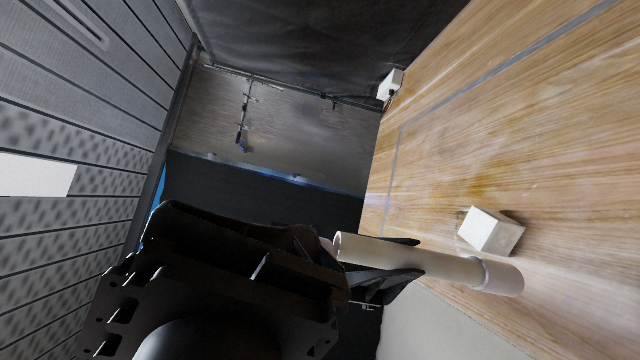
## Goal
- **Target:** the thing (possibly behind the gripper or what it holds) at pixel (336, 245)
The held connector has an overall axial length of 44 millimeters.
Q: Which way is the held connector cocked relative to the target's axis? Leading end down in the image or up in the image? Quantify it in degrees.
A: down, 1.0 degrees

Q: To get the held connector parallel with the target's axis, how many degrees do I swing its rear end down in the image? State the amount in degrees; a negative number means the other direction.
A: +1.0

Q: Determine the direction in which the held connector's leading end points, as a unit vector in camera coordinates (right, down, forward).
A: [0.78, 0.34, 0.52]

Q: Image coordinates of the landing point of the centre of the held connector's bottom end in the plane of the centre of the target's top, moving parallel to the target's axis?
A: (334, 259)

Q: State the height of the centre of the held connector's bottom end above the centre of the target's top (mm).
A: 10.3 mm

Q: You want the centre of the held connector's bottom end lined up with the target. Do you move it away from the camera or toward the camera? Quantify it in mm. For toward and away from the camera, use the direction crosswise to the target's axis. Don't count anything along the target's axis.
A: Hard to tell from this view: somewhere between 7.0 mm toward and 8.0 mm away. A closer look or another angle would help.

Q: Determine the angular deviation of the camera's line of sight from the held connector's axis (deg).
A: 52.0 degrees

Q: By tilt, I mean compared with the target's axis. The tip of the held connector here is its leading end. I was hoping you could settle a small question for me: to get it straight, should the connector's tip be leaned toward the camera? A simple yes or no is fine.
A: Yes

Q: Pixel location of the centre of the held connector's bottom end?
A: (323, 257)
